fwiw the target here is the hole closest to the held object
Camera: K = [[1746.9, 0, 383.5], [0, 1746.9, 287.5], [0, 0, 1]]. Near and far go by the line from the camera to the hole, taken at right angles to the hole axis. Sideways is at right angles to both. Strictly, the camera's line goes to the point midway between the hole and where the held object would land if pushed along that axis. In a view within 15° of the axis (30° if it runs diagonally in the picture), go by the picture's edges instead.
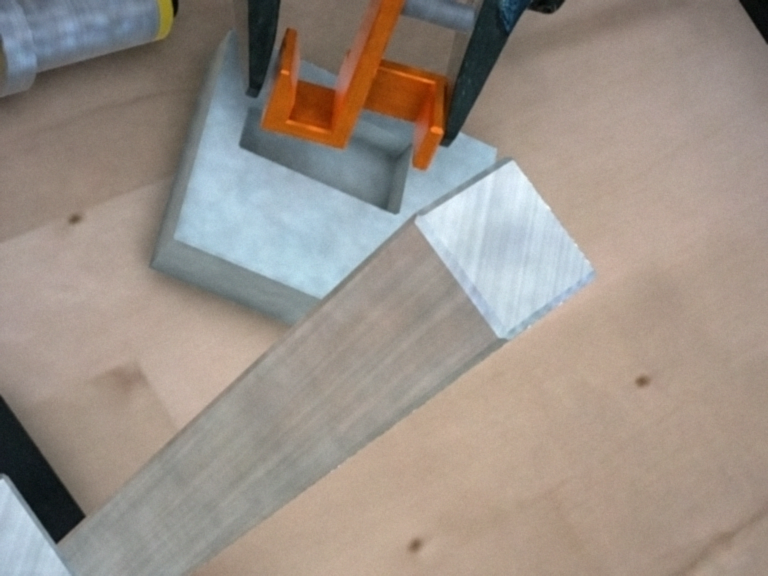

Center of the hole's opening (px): (328, 144)
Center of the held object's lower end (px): (347, 123)
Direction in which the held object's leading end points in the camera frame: [-0.29, 0.63, 0.72]
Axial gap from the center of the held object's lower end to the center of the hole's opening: 13.0 mm
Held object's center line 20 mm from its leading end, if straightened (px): (376, 90)
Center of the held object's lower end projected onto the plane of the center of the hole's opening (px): (328, 143)
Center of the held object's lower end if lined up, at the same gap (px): (346, 124)

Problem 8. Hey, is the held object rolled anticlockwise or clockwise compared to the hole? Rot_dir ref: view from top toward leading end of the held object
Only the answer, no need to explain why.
Anticlockwise

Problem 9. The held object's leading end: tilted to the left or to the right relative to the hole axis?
Right

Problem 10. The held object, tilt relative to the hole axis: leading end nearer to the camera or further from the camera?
Nearer

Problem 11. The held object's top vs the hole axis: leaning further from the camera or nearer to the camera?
Further

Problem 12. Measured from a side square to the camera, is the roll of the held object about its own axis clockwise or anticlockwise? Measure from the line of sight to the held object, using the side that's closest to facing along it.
Anticlockwise

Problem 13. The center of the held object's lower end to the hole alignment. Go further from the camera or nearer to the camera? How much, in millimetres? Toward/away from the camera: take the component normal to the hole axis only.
0.5 mm nearer
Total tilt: 17°
